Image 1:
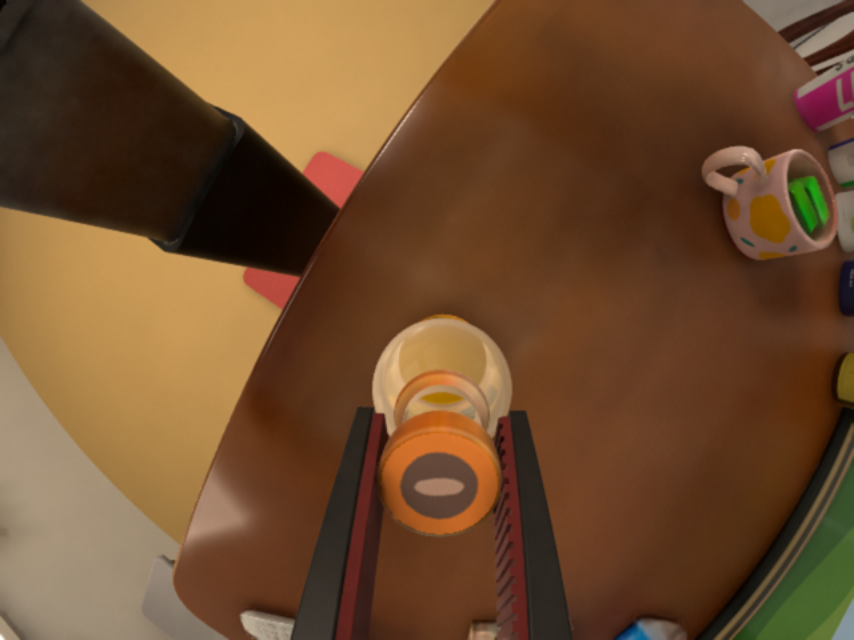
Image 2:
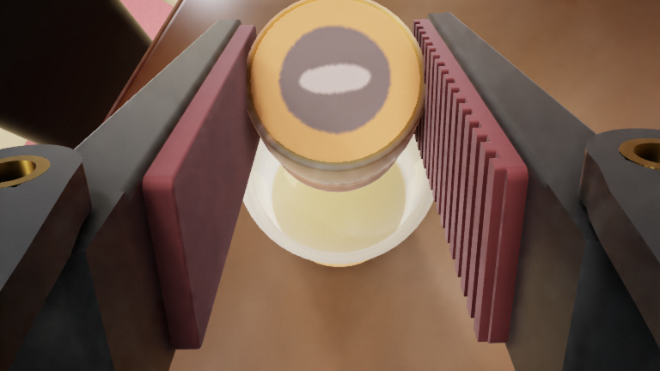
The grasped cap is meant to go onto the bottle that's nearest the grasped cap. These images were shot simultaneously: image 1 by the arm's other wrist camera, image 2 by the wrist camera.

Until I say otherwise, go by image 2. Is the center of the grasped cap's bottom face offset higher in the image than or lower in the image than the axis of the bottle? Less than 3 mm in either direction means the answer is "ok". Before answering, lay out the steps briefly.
Leading end at (336, 100), bottle at (337, 117)
Gap along the axis ≈ 28.8 mm
Pushed straight on, it lands at (336, 134)
Its miss has a component of 17.4 px down in the image
Scale that way ≈ 4.06 px/mm
Offset = 17.4 / 4.06 = 4.3 mm
Final answer: lower
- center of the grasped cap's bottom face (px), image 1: (440, 465)
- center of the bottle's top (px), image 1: (441, 420)
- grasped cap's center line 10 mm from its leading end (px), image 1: (439, 480)
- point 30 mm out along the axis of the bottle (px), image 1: (441, 452)
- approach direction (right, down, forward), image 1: [0.04, -0.04, 1.00]
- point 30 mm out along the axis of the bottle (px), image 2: (336, 77)
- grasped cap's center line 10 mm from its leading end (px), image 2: (335, 85)
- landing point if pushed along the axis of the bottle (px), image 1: (440, 432)
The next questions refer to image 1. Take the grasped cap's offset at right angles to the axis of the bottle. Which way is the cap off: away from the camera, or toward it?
away
